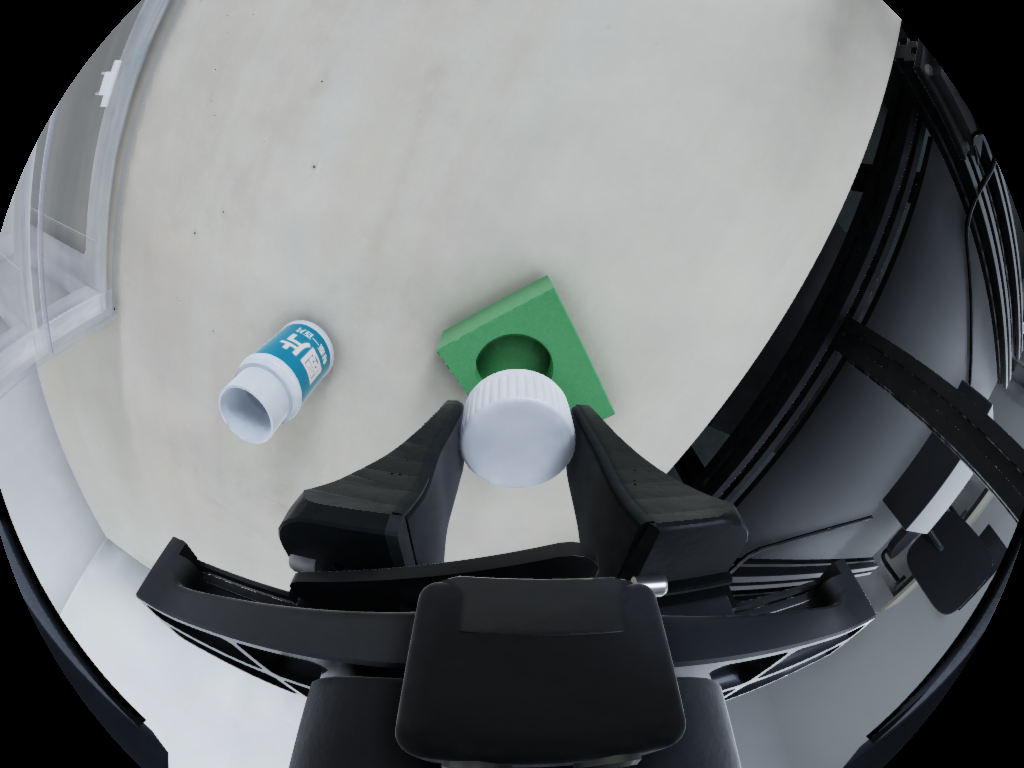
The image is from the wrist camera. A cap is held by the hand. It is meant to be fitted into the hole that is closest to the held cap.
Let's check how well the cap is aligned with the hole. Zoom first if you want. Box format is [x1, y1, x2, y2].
[380, 220, 670, 510]
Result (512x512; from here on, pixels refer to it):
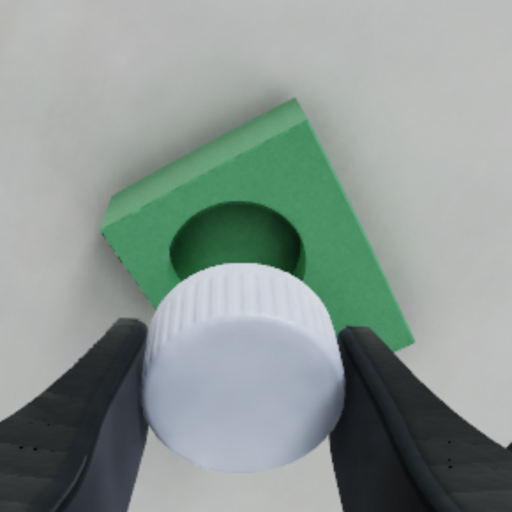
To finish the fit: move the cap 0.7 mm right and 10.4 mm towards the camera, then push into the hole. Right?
Not yet. That move goes the wrong way. Move the cap 0.7 mm right and 10.4 mm away from the camera. Then guide it straight in.
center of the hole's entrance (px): (236, 265)
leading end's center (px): (240, 344)
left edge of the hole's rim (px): (167, 272)
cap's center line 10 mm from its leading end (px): (242, 375)
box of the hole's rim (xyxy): [167, 201, 305, 324]
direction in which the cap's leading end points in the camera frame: [-0.02, -0.48, 0.88]
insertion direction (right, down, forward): [-0.04, -0.50, 0.87]
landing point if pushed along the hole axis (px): (231, 231)
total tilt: 2°
